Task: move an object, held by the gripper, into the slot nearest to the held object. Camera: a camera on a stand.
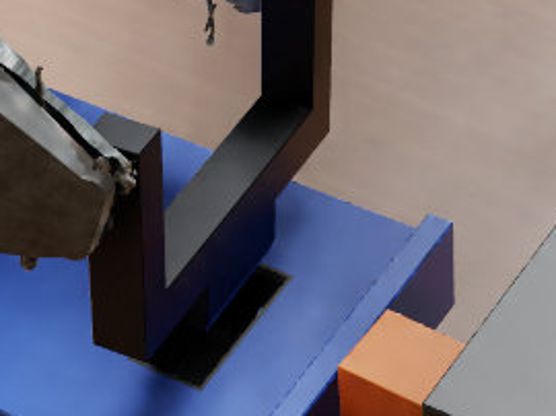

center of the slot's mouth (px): [211, 317]
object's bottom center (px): [216, 284]
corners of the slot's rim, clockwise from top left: [223, 254], [283, 278], [198, 383], [137, 356]
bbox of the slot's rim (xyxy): [137, 254, 283, 383]
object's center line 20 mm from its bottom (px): [215, 170]
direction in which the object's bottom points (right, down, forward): [0.08, 0.75, 0.66]
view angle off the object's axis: 49°
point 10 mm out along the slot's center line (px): [205, 267]
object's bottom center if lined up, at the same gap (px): [209, 298]
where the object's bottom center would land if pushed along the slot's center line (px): [218, 304]

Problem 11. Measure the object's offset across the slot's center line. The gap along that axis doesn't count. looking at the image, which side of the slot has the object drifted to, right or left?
right

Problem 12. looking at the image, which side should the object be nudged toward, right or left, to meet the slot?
left

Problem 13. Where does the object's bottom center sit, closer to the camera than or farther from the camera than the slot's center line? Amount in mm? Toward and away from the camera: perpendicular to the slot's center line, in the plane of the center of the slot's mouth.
2.3 mm farther

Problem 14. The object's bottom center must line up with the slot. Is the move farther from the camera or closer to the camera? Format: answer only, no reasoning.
closer

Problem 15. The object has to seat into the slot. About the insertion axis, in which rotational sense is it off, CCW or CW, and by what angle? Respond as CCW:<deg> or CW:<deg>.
CCW:5

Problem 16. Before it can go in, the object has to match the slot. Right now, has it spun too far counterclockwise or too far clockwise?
counterclockwise

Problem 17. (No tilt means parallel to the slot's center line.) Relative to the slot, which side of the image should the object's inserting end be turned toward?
Right

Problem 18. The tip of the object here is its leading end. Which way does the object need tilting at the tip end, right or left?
Right

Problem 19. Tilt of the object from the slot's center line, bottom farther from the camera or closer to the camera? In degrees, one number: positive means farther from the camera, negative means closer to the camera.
-6

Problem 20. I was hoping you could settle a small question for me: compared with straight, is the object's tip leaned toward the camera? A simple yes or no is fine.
Yes
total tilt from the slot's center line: 7°
